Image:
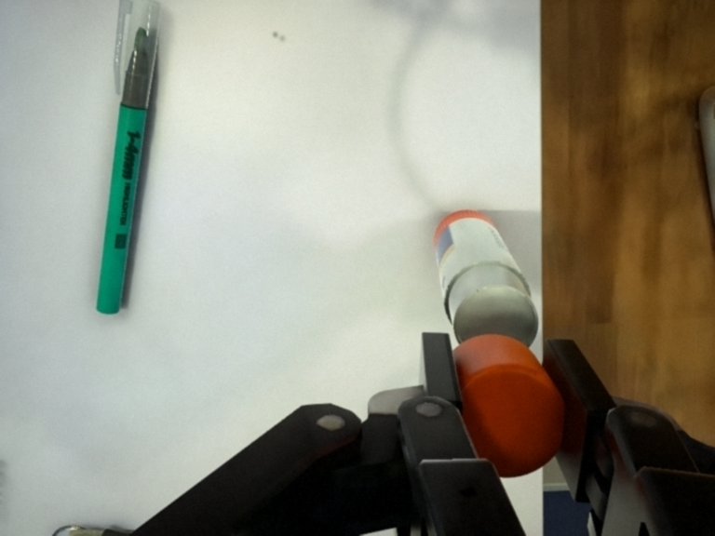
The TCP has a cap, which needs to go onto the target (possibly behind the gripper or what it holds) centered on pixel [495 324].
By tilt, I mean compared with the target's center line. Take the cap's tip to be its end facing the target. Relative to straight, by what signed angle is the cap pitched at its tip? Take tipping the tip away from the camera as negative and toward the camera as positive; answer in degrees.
-6°

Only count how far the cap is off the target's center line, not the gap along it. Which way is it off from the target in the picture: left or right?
Left

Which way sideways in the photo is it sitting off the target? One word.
left

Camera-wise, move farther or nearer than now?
Nearer

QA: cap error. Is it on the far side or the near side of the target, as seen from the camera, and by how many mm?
Far side, 8.0 mm

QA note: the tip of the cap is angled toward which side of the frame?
Left

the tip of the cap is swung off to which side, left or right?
left
